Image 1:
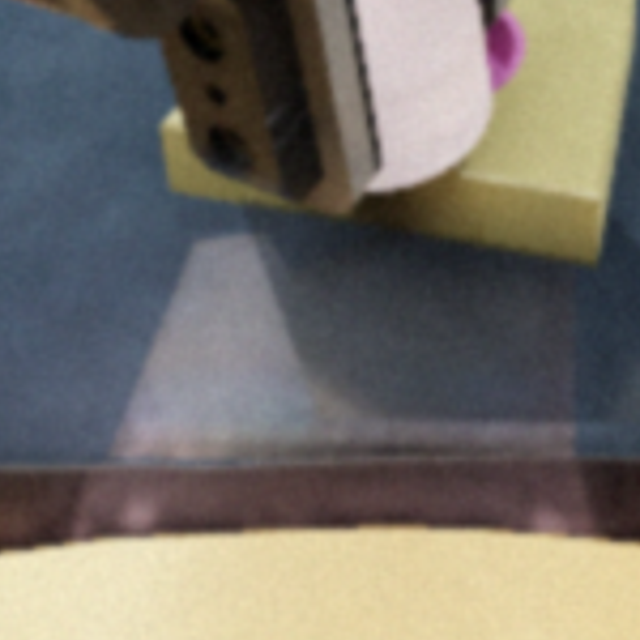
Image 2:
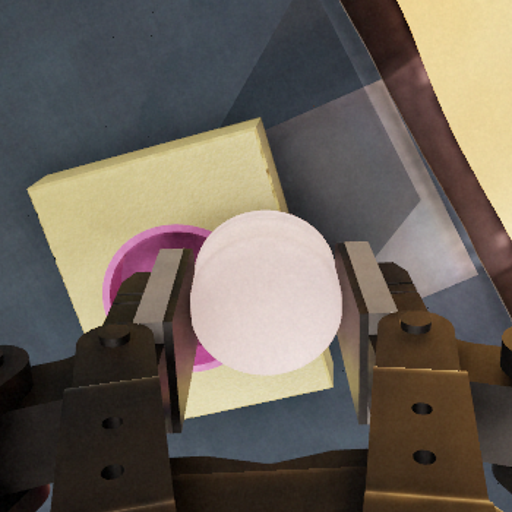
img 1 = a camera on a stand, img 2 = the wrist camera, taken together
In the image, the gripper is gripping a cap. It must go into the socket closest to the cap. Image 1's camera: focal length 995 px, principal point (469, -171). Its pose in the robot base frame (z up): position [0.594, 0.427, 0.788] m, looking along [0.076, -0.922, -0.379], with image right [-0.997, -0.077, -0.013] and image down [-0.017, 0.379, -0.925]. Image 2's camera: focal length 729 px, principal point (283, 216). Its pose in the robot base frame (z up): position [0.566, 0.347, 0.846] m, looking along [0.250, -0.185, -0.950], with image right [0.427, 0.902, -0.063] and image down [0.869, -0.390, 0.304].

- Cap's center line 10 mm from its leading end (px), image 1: (375, 55)
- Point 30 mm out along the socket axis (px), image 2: (151, 364)
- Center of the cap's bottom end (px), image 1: (384, 109)
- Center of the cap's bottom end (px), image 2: (265, 276)
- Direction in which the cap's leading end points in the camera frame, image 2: [-0.04, -0.34, 0.94]
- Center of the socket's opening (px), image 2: (181, 300)
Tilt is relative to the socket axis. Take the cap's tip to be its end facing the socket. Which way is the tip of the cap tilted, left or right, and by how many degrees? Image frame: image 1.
Right, 5.1 degrees
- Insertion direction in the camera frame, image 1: [0.01, 0.93, 0.38]
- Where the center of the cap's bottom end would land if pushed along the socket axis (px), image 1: (385, 126)
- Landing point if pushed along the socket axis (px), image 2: (266, 271)
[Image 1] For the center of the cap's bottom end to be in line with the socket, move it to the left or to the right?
Right
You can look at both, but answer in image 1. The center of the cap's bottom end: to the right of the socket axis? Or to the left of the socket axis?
Left
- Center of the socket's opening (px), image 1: (413, 43)
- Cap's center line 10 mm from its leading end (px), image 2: (266, 296)
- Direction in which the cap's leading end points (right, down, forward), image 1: [0.10, 0.89, 0.44]
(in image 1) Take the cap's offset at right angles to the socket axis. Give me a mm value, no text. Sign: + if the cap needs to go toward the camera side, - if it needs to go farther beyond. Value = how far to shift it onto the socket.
-21.0
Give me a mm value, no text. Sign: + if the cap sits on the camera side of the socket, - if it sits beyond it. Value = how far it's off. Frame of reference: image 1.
21.0
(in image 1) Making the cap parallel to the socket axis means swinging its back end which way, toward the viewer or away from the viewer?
Away
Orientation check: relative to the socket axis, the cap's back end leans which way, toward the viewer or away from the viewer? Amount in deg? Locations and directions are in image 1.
3.4 degrees toward
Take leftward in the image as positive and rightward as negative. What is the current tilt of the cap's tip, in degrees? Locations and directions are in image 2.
6.1°
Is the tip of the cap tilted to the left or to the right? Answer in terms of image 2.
The tip is tilted to the left.
